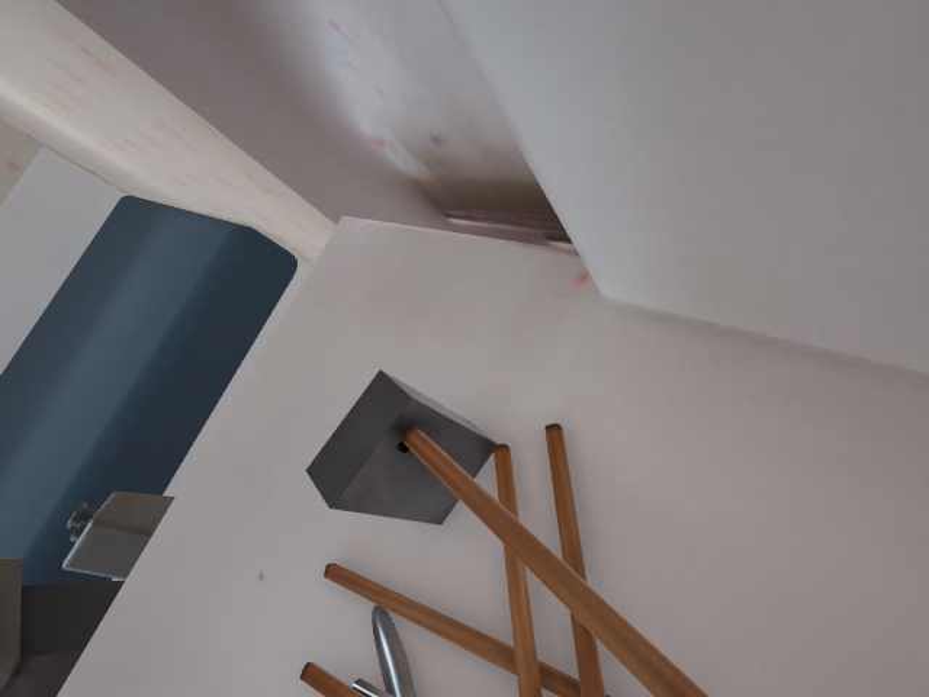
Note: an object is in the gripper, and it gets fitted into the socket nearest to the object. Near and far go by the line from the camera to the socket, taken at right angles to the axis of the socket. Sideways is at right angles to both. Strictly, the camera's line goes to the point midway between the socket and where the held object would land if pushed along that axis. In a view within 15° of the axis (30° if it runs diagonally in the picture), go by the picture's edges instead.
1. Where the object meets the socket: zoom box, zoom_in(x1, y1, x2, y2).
zoom_in(380, 350, 530, 500)
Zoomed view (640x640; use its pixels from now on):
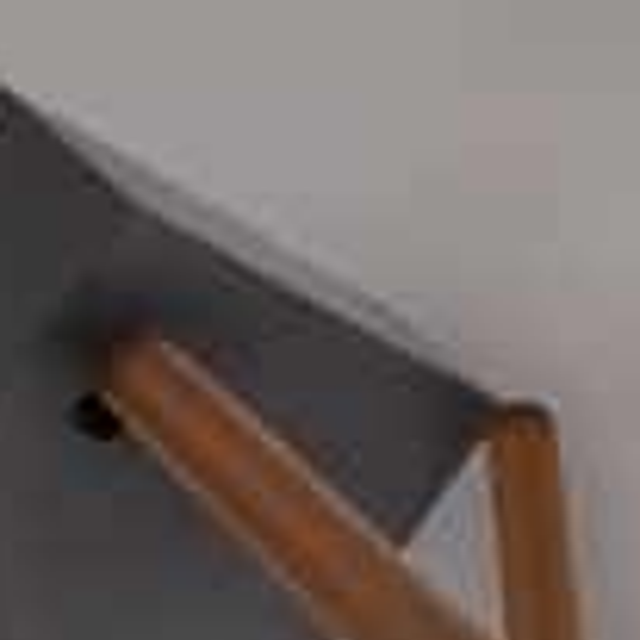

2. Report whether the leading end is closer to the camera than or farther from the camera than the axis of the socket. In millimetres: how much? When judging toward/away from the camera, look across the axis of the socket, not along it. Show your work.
Leading end at (129, 361), socket at (114, 399)
Gap along the axis ≈ 1.2 mm
Pushed straight in, it lands at (122, 354)
Its miss has a component of 25.7 px closer to the camera
Scale that way ≈ 6.5 px/mm
Offset = 25.7 / 6.5 = 4.0 mm
So: closer, 4.0 mm

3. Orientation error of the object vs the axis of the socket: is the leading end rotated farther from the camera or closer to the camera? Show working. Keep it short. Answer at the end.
Leading end at (129, 361)
30 mm back along its center line: (322, 548)
If it were straight, that would be at (328, 560)
The difference has a component of 12.1 px closer to the camera
At about 6.12 px/mm, that's 12.1 / 6.12 = 2.0 mm
Its rear end leans asin(2.0 / 30) = 4° that way, so its leading end points farther from the camera
So: farther

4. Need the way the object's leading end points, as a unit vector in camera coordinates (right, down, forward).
[-0.63, -0.37, 0.69]
